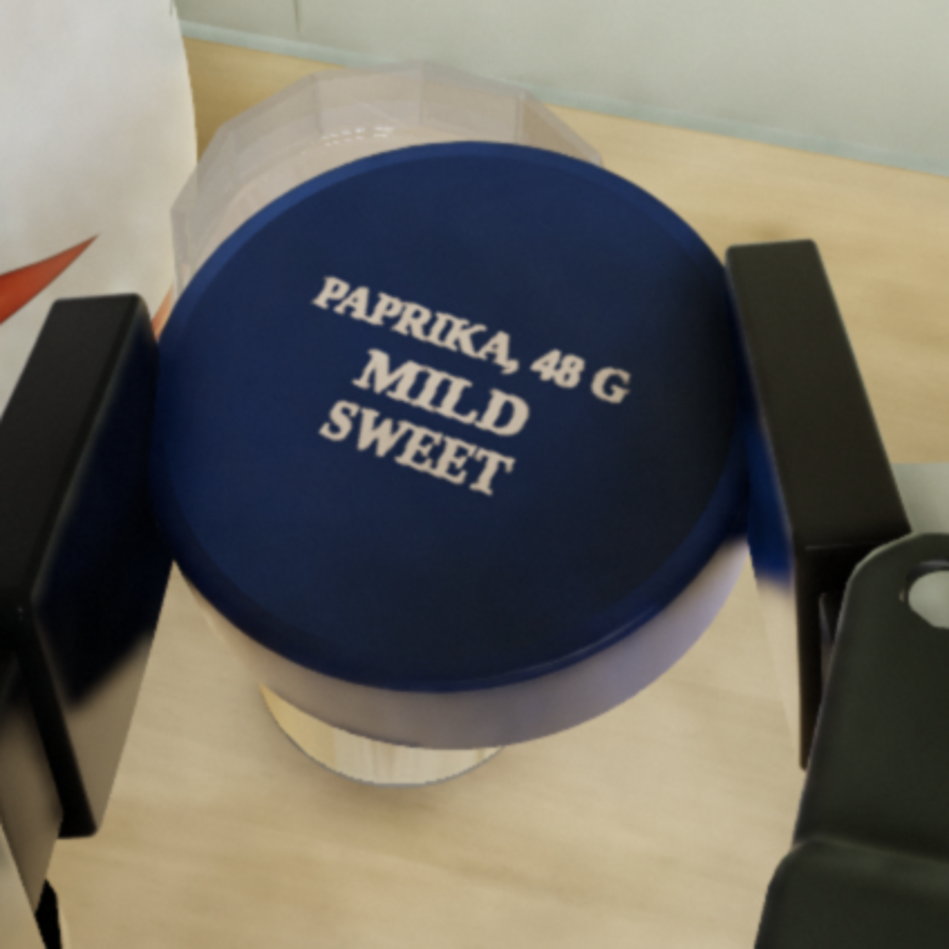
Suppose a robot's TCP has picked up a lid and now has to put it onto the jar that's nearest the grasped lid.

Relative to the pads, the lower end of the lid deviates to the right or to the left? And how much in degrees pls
right, 1°
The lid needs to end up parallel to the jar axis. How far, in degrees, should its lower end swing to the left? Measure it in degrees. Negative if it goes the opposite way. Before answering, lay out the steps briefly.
Lower end at (464, 458)
10 mm back along its center line: (449, 401)
If it were straight, that would be at (465, 397)
The difference has a component of 16.1 px to the left
At about 12.44 px/mm, that's 16.1 / 12.44 = 1.3 mm
Its back end leans asin(1.3 / 10) = 7° that way, so its lower end points to the right
Answer: +7
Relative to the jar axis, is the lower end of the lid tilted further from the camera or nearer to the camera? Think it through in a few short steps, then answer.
If it were straight, the lid would be seen about 29° from end-on
It's seen about 28° from end-on
Its back end leans 29 - 28 = 1° nearer to the camera, so its lower end points further from the camera
Answer: further
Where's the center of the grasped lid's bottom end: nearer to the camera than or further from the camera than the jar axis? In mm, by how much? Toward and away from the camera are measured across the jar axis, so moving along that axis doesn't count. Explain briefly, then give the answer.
Lower end at (464, 458), jar at (398, 226)
Gap along the axis ≈ 4.6 mm
Pushed straight on, it lands at (463, 484)
Its miss has a component of 258.0 px nearer to the camera
Scale that way ≈ 9.07 px/mm
Offset = 258.0 / 9.07 = 28.4 mm
Answer: nearer, 28.4 mm
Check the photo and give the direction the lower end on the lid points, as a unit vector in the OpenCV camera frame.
[0.09, 0.57, 0.82]
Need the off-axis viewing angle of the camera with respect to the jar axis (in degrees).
37°
